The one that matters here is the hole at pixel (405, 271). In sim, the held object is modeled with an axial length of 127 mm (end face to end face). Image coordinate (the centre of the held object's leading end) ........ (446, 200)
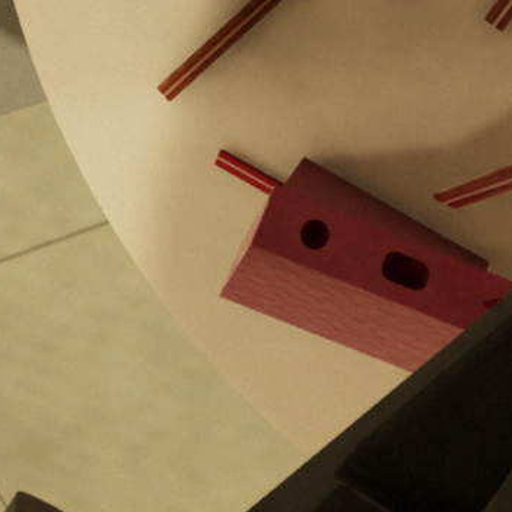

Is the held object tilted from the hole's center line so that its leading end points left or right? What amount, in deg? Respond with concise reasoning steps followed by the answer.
Leading end at (446, 200)
30 mm back along its center line: (501, 181)
If it were straight, that would be at (493, 156)
The difference has a component of 7.8 px right
At about 5.11 px/mm, that's 7.8 / 5.11 = 1.5 mm
Its rear end leans asin(1.5 / 30) = 3° that way, so its leading end points left
Answer: left, 3°
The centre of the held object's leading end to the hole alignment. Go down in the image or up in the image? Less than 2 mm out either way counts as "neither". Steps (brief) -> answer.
Leading end at (446, 200), hole at (405, 271)
Gap along the axis ≈ 22.7 mm
Pushed straight in, it lands at (416, 227)
Its miss has a component of 44.3 px up in the image
Scale that way ≈ 4.65 px/mm
Offset = 44.3 / 4.65 = 9.5 mm
Answer: down
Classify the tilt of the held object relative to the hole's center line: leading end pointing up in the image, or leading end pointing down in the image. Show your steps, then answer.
Leading end at (446, 200)
30 mm back along its center line: (501, 181)
If it were straight, that would be at (493, 156)
The difference has a component of 23.2 px down in the image
At about 5.38 px/mm, that's 23.2 / 5.38 = 4.3 mm
Its rear end leans asin(4.3 / 30) = 8° that way, so its leading end points up in the image
Answer: up
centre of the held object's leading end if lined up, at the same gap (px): (434, 246)
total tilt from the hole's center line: 9°
